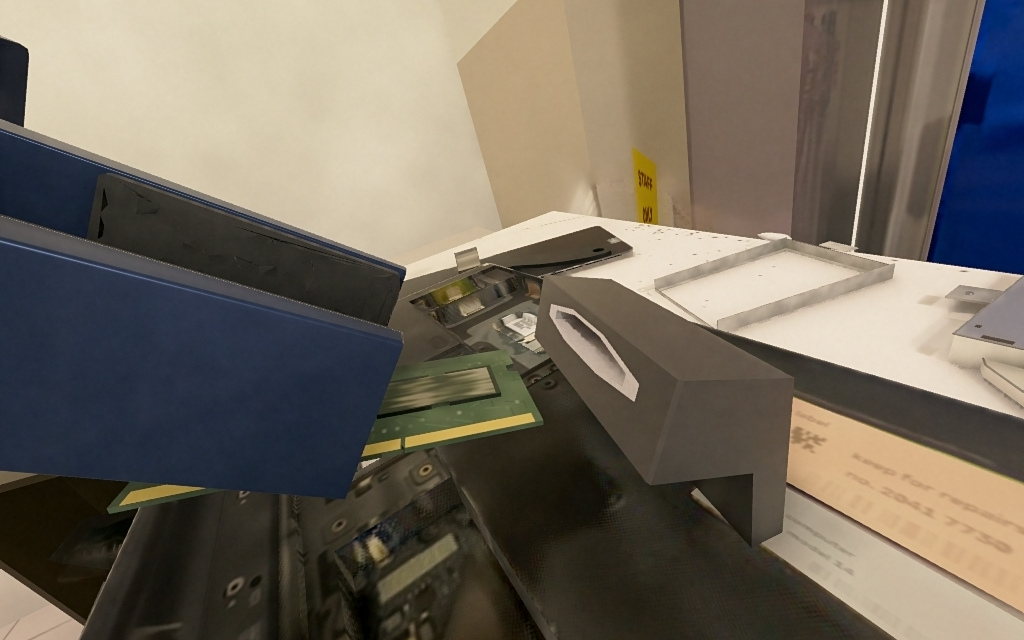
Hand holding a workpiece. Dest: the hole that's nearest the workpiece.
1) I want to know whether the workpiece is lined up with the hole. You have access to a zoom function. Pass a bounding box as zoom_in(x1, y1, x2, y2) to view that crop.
zoom_in(380, 210, 720, 550)
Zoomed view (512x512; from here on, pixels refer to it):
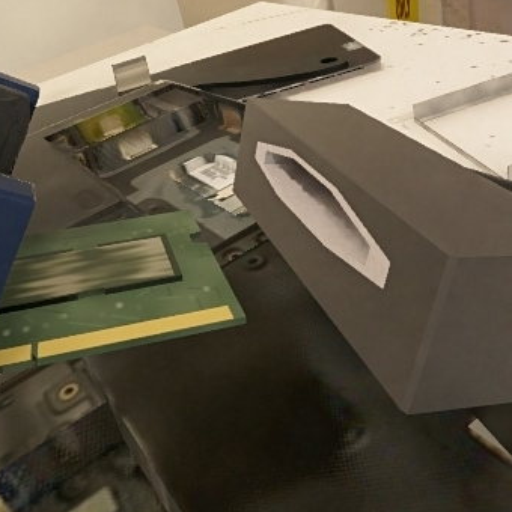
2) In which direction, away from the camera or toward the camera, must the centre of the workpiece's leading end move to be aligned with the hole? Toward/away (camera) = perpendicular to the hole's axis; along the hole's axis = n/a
toward
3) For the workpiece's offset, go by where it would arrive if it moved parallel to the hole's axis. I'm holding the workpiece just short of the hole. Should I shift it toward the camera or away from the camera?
I should shift it toward the camera.
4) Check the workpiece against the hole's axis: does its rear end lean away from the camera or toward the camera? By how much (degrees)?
away, 6°
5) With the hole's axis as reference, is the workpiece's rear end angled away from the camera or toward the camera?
away
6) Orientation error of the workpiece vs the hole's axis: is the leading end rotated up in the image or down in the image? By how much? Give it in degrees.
up, 9°
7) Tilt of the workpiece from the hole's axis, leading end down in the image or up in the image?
up
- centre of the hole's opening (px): [307, 195]
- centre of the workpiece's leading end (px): [213, 257]
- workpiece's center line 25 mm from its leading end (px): [30, 289]
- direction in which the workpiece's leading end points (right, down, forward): [0.97, -0.14, 0.21]
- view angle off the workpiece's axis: 78°
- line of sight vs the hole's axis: 63°
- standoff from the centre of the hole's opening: 12.7 mm
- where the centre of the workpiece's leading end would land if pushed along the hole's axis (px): [295, 255]
